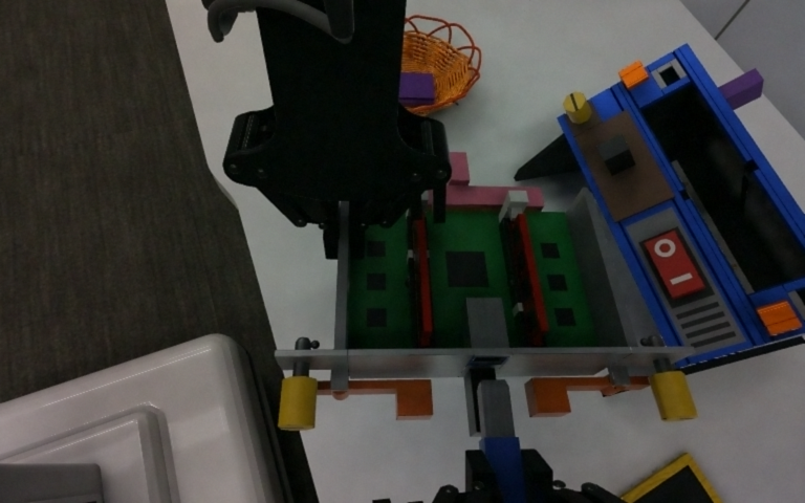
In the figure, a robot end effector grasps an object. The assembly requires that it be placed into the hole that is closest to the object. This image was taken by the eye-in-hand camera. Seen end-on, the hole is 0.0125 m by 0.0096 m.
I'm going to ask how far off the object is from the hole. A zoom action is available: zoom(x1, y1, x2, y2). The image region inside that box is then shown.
zoom(430, 330, 600, 500)
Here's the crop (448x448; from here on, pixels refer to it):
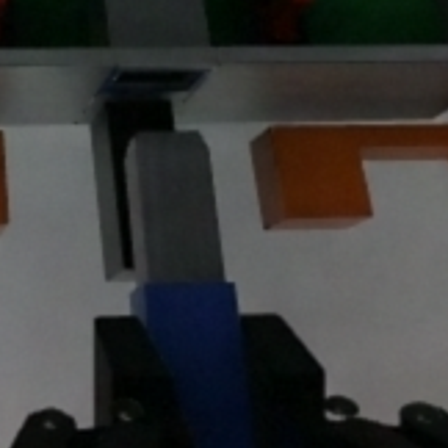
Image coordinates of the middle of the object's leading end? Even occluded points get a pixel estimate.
(164, 135)
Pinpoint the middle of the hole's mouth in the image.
(154, 82)
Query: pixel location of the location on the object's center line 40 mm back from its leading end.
(194, 410)
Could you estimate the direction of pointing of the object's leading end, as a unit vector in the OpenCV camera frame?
[-0.02, -0.88, 0.48]
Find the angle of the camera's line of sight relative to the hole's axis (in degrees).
74°
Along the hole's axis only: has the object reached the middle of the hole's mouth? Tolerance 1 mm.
no
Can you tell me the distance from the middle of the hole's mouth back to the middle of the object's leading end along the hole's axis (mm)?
9.4 mm
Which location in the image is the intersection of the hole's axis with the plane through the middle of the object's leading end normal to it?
(161, 138)
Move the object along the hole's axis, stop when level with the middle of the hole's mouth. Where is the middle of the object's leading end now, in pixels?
(157, 78)
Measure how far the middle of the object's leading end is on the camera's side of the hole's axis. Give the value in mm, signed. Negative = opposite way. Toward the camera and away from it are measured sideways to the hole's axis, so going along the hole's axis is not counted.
1.9
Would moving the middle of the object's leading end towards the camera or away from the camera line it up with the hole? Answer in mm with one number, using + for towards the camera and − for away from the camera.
-1.9
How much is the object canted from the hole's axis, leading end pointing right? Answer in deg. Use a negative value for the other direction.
1
